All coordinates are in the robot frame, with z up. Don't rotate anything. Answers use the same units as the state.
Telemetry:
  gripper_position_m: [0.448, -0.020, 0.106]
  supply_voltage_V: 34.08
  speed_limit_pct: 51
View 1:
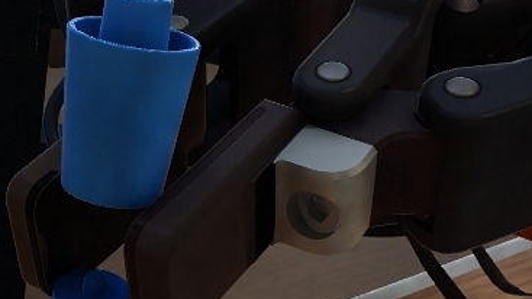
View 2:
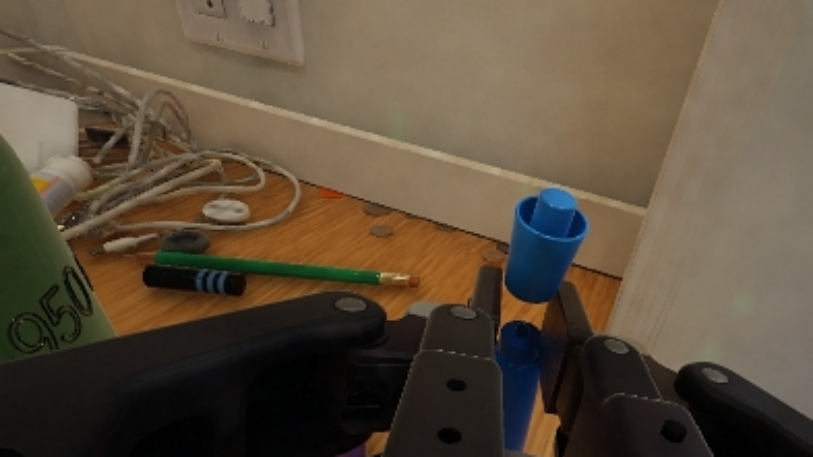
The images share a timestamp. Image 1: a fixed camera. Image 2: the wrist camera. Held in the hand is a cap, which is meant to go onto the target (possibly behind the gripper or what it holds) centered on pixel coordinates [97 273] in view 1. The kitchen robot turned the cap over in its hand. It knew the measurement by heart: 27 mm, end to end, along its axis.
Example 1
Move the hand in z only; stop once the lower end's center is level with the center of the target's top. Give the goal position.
[0.448, -0.020, 0.092]
